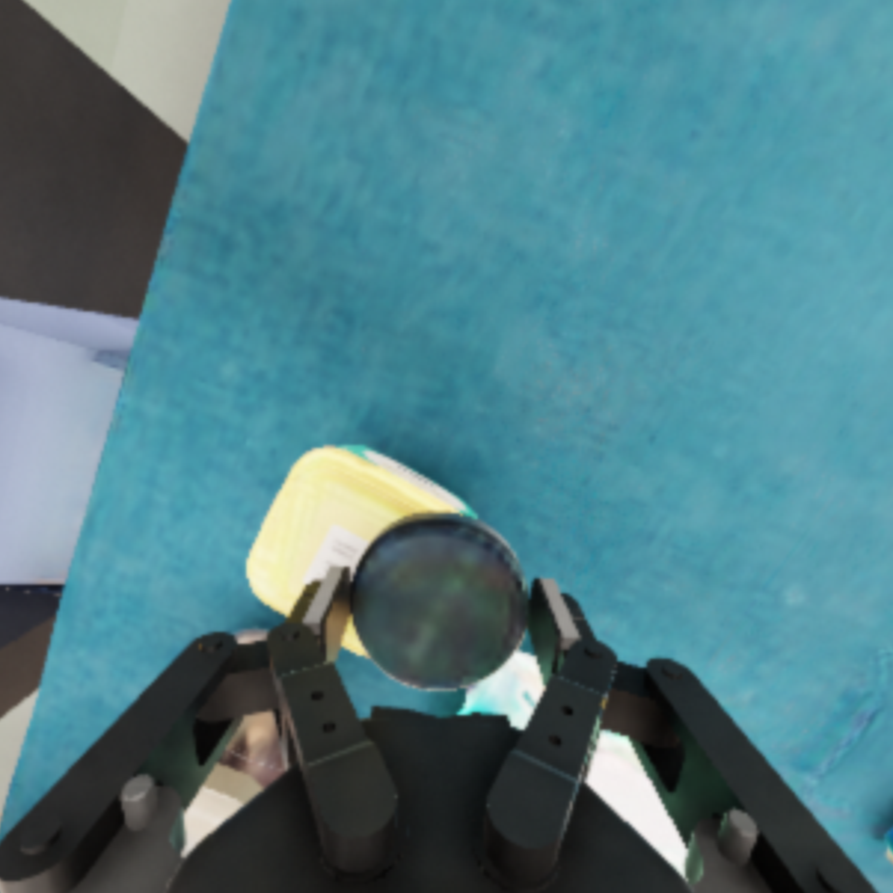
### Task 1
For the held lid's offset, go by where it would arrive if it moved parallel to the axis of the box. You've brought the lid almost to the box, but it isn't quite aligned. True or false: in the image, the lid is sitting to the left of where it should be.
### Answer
False

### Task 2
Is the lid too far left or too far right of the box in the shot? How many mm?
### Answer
Right, 28.0 mm

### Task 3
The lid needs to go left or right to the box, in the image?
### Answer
Left
